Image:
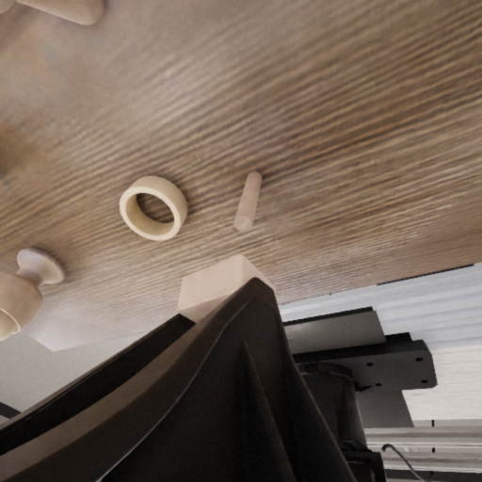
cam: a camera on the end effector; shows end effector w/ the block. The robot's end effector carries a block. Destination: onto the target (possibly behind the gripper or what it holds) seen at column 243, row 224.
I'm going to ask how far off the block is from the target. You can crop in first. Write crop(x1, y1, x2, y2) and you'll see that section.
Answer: crop(170, 200, 320, 350)
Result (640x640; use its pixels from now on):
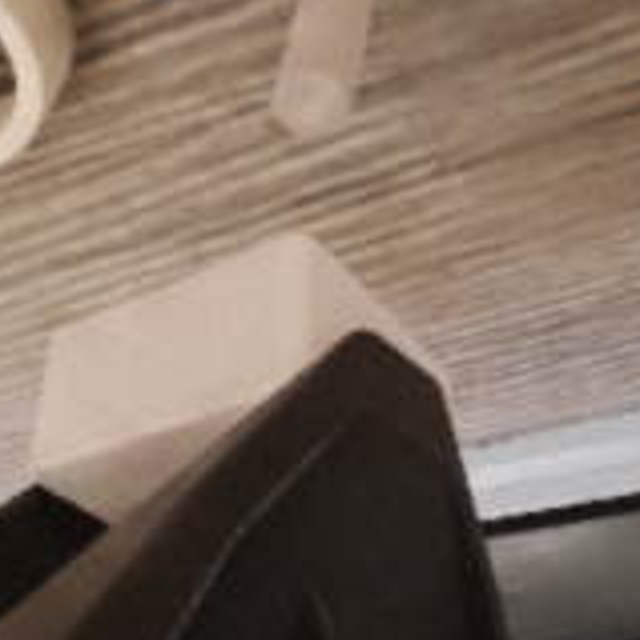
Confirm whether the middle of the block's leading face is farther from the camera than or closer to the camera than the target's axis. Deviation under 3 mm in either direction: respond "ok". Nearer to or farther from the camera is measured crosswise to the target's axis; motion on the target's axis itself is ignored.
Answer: farther
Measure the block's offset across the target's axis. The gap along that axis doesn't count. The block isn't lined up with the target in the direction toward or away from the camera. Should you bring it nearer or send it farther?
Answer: Nearer
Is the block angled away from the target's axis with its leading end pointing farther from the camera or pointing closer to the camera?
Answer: closer
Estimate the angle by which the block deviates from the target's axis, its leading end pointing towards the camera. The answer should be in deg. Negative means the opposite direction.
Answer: +8
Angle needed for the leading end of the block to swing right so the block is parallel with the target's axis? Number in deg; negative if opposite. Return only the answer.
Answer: +9
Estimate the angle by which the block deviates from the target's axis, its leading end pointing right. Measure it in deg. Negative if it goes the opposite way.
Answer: -9
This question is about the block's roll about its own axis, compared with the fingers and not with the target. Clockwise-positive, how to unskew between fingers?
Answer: -6°
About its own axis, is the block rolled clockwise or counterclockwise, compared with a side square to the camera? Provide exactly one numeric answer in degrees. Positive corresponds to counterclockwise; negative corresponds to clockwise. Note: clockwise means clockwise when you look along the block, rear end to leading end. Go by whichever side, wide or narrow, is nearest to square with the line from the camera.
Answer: +35
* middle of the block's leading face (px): [256, 354]
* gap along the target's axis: 22.6 mm
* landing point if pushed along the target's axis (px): [290, 211]
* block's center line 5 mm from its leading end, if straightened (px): [247, 392]
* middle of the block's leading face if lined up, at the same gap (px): [277, 244]
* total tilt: 12 deg
